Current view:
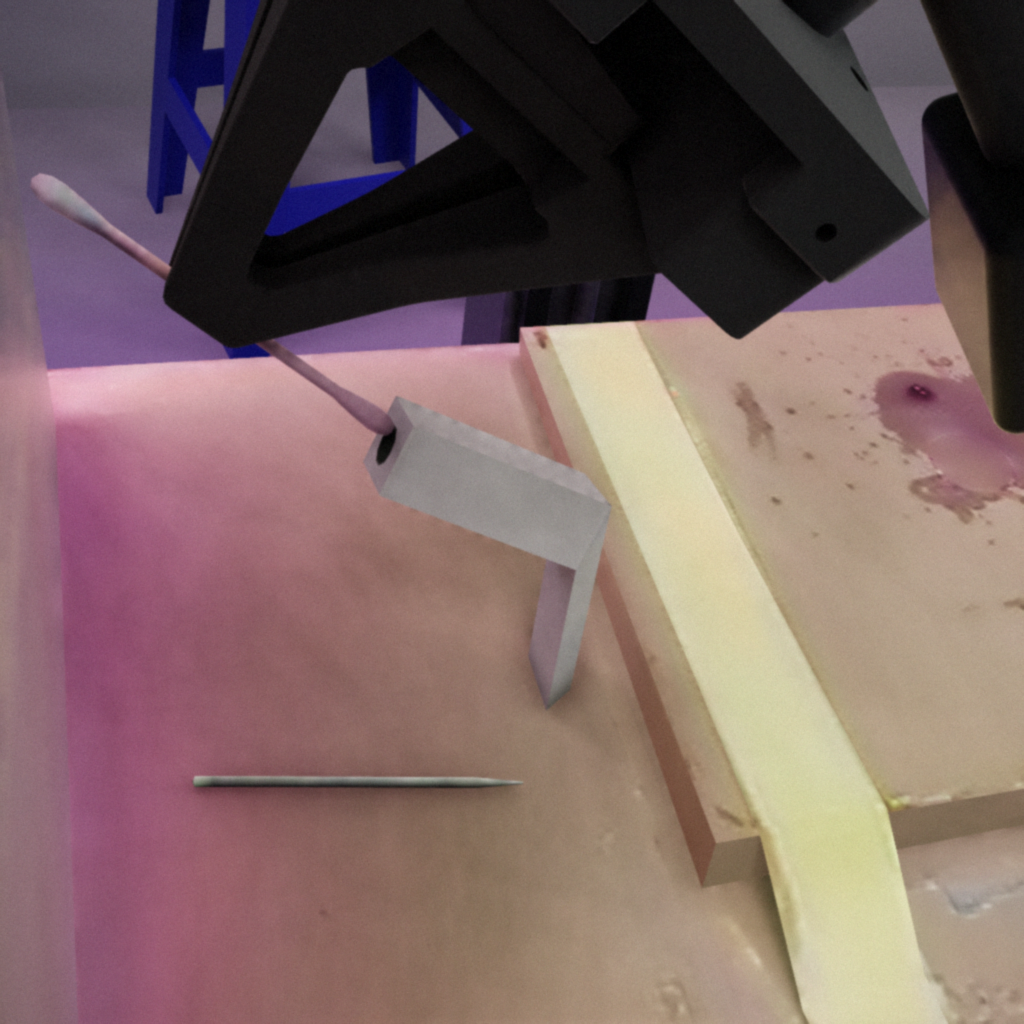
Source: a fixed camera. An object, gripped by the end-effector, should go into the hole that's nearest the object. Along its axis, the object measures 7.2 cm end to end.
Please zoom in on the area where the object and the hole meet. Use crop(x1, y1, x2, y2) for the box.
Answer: crop(210, 250, 500, 540)
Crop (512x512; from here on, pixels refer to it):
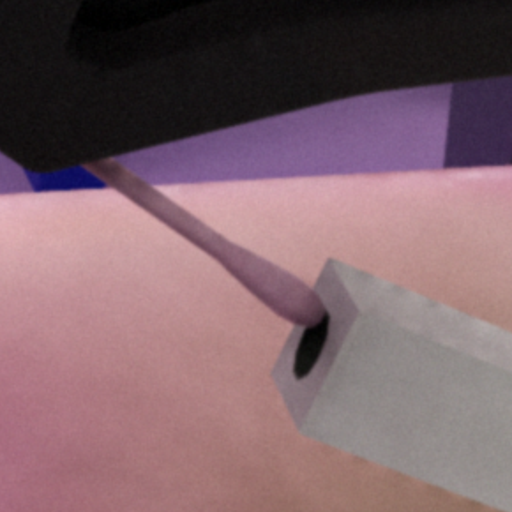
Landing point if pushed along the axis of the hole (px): [326, 321]
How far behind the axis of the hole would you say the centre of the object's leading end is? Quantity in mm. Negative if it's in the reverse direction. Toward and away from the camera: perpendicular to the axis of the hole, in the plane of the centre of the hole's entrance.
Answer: -1.7
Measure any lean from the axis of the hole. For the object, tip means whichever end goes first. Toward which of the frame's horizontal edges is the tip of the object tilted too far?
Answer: Toward the bottom edge
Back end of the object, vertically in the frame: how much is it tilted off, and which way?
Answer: 11.9°, up
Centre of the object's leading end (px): [321, 319]
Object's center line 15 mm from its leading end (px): [207, 238]
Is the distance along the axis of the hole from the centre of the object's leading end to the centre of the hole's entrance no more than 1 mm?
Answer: Yes
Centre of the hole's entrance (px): [311, 344]
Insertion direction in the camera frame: [0.85, 0.33, 0.42]
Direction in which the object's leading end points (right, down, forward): [0.68, 0.48, 0.55]
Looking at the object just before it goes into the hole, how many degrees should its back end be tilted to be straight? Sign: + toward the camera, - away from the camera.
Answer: -9.6°
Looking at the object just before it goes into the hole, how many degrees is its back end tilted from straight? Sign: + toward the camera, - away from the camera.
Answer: +9.6°
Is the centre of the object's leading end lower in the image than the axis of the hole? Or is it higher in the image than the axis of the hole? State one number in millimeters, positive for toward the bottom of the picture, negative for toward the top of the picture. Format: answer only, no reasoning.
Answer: -2.6
